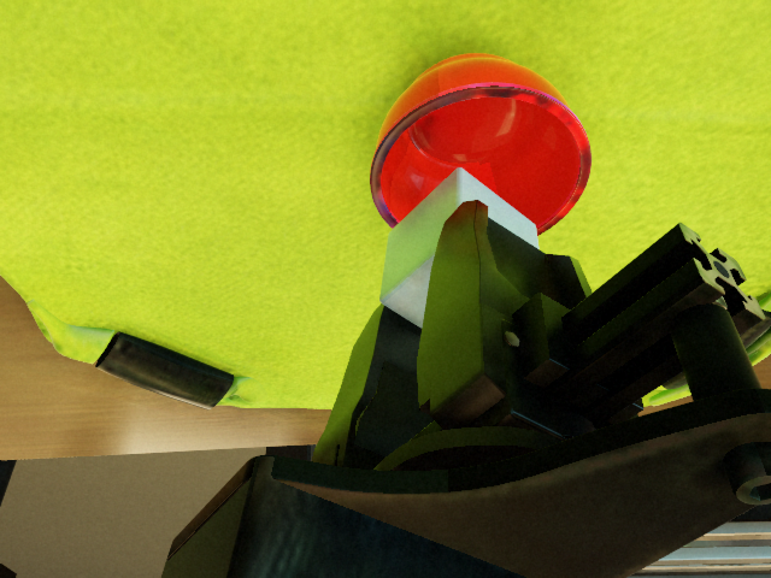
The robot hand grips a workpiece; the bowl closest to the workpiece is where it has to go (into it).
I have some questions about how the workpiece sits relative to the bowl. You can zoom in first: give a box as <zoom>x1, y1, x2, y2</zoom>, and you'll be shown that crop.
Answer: <zoom>200, 0, 670, 470</zoom>
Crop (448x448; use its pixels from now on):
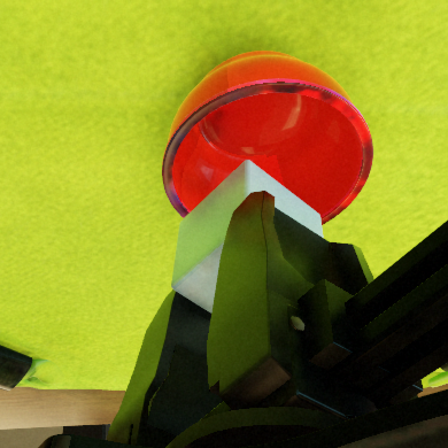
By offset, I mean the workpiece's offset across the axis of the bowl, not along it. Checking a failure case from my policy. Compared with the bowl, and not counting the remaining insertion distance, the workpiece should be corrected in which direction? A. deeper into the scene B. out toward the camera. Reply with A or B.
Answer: B
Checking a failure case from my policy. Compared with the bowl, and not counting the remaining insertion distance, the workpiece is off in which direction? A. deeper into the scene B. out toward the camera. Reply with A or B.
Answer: A
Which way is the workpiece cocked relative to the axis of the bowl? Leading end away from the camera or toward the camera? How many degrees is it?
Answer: away, 10°
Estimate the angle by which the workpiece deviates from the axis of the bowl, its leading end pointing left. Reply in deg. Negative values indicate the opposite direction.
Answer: -4
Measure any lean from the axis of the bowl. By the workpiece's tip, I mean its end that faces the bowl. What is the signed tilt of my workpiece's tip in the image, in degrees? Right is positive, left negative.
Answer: 4°
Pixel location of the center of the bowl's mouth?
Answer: [266, 173]
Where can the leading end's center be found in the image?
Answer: [248, 217]
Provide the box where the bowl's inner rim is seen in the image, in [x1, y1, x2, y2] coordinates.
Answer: [172, 93, 362, 236]
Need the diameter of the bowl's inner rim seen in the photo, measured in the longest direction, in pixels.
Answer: 192 px
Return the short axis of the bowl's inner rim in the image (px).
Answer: 140 px
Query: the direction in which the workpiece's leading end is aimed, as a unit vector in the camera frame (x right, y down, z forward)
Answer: [0.09, -0.67, 0.74]
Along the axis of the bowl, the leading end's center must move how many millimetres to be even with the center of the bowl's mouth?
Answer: 4 mm
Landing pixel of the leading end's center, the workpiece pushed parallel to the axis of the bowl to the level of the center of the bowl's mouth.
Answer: [247, 206]
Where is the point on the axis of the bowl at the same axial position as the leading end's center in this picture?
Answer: [268, 184]
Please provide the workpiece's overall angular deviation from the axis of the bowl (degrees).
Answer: 11°
